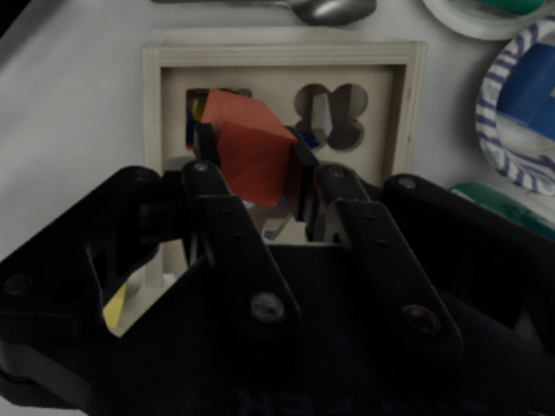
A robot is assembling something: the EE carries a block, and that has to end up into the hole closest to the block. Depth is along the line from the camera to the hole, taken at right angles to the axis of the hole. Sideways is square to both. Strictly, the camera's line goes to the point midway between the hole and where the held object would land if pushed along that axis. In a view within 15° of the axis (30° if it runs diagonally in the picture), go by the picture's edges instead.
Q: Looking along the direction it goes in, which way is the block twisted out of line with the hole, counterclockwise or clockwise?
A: It's twisted 14° clockwise out of line.
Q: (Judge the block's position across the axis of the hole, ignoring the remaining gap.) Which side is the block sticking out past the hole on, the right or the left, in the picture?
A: right
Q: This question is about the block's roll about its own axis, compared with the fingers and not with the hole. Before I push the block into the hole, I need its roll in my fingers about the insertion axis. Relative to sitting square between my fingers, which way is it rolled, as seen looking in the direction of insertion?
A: Clockwise
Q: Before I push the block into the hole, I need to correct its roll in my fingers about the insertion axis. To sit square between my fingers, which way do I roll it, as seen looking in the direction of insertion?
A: Counterclockwise
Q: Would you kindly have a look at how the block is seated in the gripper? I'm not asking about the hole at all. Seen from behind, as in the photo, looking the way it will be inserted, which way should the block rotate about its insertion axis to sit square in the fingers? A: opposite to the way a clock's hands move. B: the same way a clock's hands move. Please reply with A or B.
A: A
